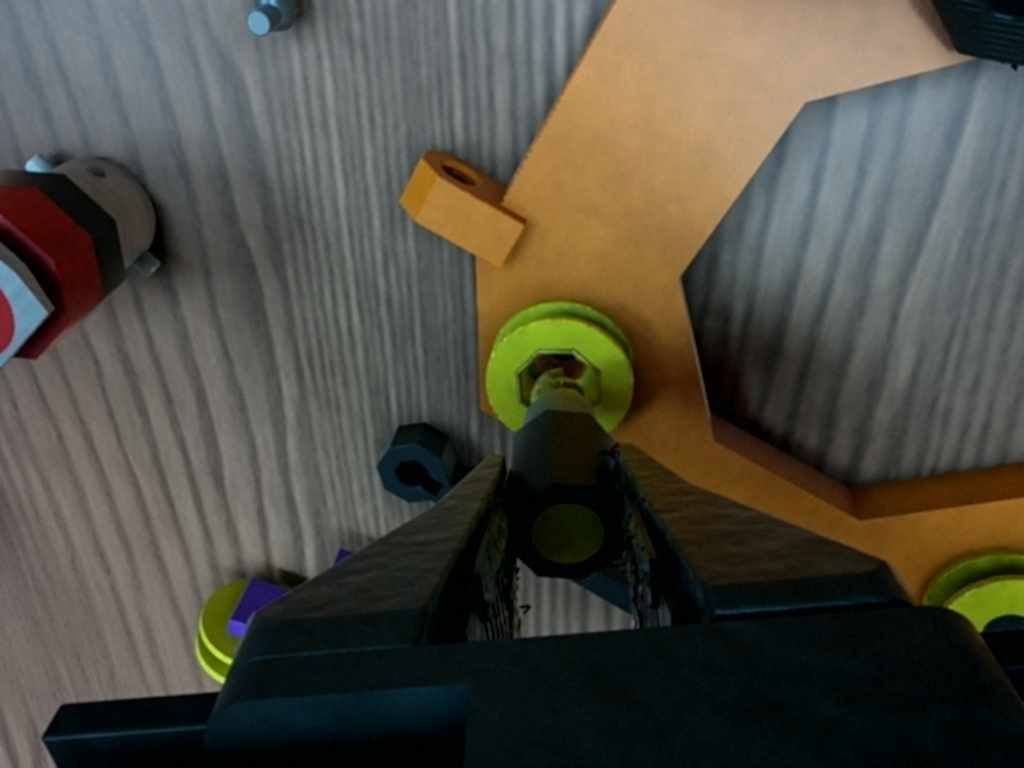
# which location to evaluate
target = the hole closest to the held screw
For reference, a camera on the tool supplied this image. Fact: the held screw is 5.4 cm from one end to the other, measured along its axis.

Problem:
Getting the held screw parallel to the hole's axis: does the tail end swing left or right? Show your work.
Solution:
Leading end at x=557, y=390
50 mm back along its center line: x=566, y=521
If it were straight, that would be at x=535, y=530
The difference has a component of 29.7 px right
At about 5.62 px/mm, that's 29.7 / 5.62 = 5.3 mm
Its tail end leans asin(5.3 / 50) = 6° that way, so its leading end points left
Answer: left
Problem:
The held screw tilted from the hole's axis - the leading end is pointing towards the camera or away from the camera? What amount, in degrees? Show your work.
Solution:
If it were straight, the held screw would be seen about 31° from end-on
It's seen about 28° from end-on
Its tail end leans 31 - 28 = 3° towards the camera, so its leading end points away from the camera
Answer: 3° away
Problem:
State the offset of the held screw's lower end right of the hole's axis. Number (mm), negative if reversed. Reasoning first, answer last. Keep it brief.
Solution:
Leading end at x=557, y=390, hole at x=558, y=387
Gap along the axis ≈ 1.3 mm
Pushed straight in, it lands at x=558, y=387
Its miss has a component of 0.8 px left
Scale that way ≈ 4.36 px/mm
Offset = 0.8 / 4.36 = 0.2 mm
Answer: -0.2
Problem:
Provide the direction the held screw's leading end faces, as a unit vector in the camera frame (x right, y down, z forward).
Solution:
[0.01, -0.46, 0.89]
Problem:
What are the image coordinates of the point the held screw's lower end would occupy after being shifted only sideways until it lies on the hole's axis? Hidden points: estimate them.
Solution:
x=558, y=390
